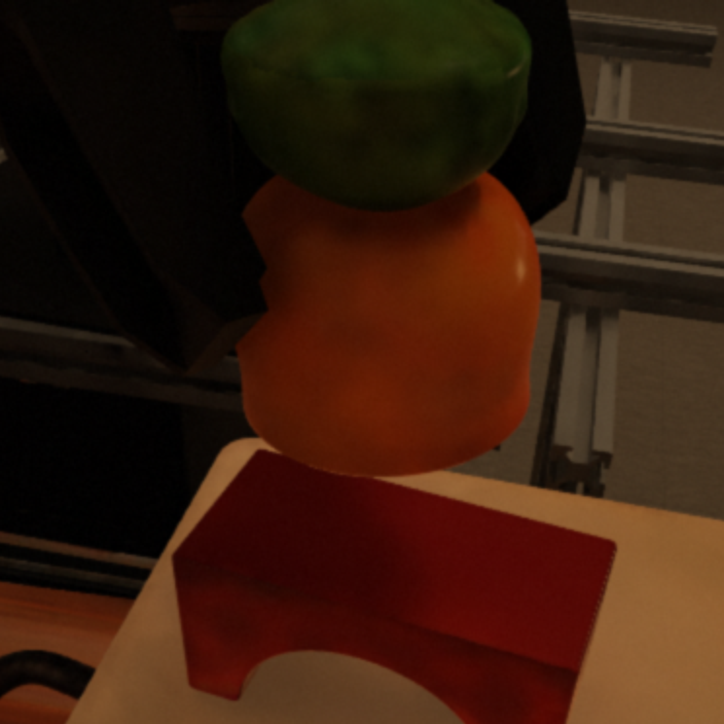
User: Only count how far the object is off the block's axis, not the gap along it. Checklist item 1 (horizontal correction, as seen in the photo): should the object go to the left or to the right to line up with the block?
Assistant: Right

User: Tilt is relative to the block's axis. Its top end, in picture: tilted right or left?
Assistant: left
